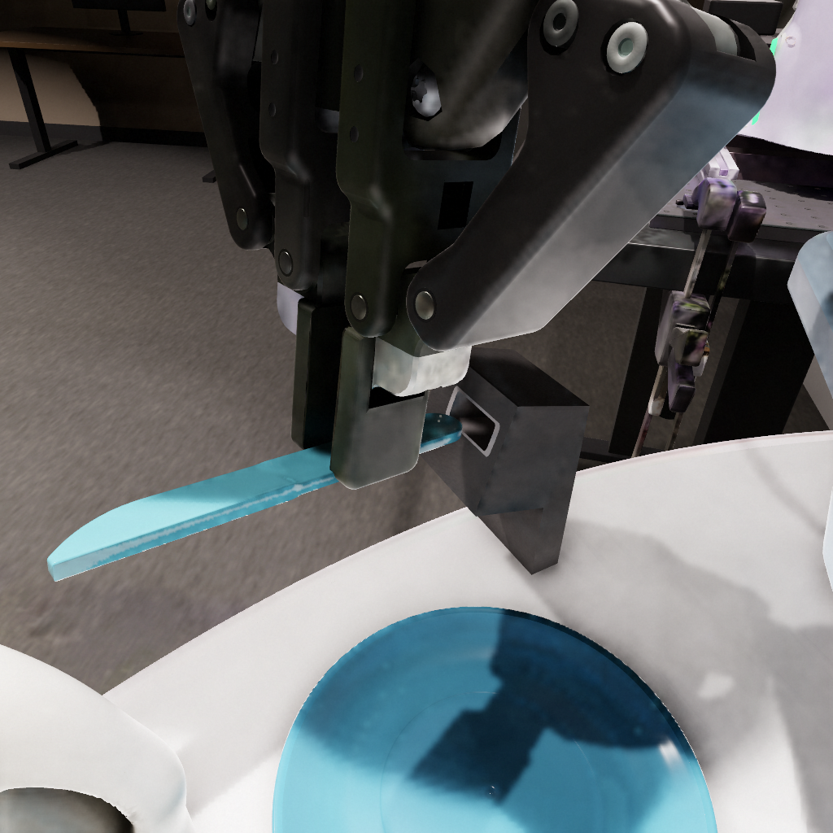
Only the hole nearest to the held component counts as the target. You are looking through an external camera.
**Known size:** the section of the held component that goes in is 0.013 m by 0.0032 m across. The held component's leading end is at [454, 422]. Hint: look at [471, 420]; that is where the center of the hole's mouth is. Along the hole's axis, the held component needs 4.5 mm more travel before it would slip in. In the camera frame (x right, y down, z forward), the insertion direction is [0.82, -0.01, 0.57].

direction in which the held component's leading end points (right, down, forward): [0.73, -0.22, 0.65]
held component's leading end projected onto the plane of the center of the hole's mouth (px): [467, 422]
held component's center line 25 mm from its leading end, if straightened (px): [377, 424]
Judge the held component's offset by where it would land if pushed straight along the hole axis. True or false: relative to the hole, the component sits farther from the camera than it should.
True
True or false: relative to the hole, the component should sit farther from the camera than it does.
False
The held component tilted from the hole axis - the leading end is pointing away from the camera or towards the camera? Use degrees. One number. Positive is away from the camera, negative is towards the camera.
6.2
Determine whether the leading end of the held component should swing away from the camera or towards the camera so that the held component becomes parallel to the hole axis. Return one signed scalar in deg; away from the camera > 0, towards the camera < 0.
-6.2
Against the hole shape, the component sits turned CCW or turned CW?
CCW
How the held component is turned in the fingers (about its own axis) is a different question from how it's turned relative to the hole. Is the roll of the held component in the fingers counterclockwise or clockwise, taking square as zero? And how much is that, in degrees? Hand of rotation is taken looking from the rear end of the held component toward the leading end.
2.1° counterclockwise
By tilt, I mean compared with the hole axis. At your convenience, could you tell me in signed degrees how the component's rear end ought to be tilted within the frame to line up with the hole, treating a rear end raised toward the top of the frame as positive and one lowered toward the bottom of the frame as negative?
+11.9°
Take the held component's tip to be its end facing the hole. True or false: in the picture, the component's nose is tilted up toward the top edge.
True
